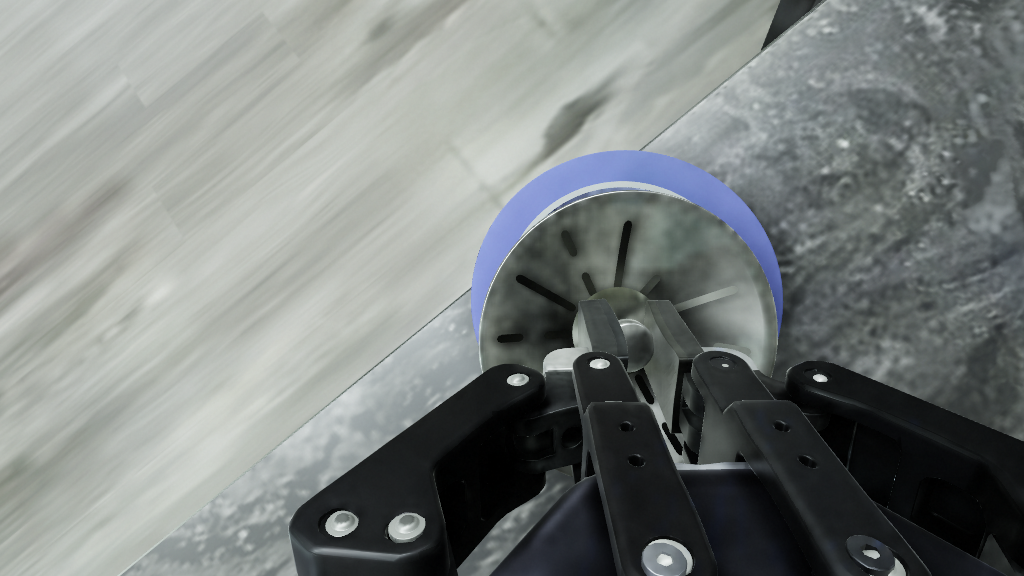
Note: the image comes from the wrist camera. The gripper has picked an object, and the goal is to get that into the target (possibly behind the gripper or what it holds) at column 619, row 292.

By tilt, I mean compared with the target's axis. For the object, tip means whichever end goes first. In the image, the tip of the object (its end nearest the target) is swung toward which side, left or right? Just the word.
left
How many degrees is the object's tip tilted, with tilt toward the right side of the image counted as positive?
-12°
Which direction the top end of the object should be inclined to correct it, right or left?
It should be inclined to the left.
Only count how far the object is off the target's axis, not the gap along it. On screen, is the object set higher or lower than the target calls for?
lower
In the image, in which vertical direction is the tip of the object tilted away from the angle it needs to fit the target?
Up
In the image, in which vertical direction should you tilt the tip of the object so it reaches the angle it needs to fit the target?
Down
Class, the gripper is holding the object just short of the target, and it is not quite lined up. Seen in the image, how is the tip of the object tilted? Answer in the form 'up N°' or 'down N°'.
up 18°
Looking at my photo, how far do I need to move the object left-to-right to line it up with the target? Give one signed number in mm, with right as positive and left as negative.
+1.2 mm
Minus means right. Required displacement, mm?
-1.2 mm
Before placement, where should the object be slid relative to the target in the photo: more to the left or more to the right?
It should be slid more to the right.
